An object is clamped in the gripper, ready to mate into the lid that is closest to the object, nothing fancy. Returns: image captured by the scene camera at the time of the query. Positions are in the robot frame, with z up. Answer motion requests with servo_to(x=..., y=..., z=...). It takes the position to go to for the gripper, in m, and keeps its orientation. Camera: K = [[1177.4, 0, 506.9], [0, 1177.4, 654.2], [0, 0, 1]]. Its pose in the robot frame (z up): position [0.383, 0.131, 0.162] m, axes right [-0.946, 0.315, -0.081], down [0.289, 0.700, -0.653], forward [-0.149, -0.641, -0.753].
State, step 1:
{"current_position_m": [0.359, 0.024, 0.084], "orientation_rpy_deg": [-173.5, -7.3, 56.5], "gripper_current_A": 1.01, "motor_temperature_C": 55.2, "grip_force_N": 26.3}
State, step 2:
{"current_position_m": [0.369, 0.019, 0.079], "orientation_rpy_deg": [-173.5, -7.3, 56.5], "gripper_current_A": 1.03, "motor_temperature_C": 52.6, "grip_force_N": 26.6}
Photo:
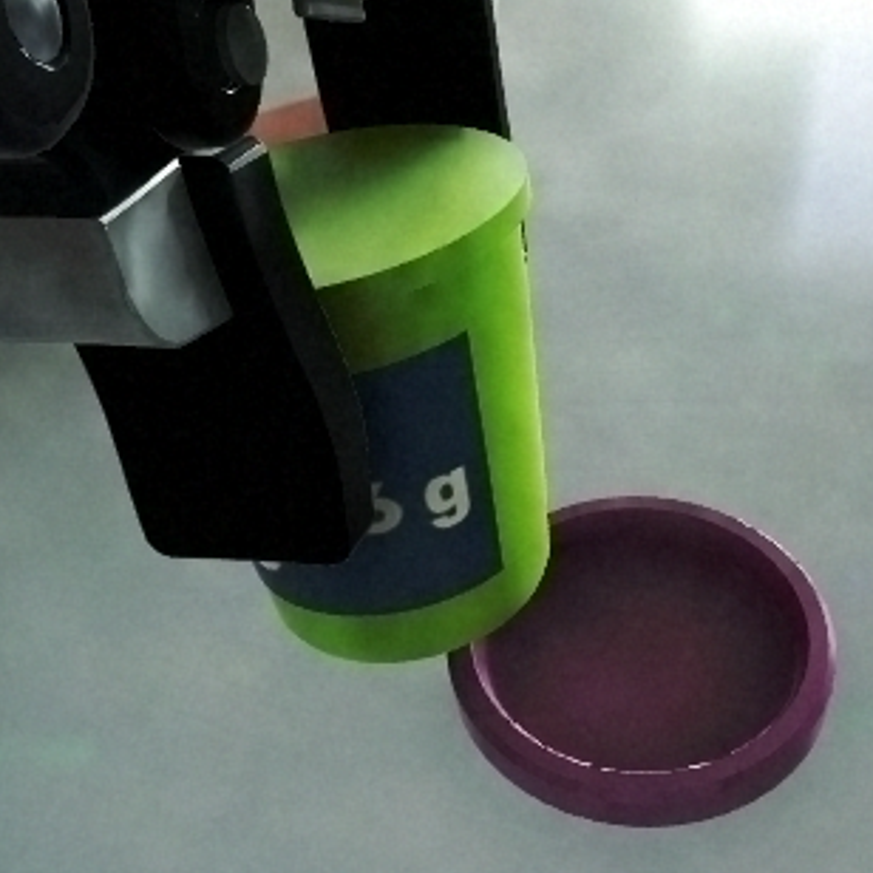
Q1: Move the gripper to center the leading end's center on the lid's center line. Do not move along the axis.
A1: servo_to(x=0.345, y=0.035, z=0.079)
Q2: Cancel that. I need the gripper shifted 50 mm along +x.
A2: servo_to(x=0.419, y=0.019, z=0.079)
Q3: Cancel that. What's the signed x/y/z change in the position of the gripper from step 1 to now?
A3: [0.010, -0.005, -0.005]
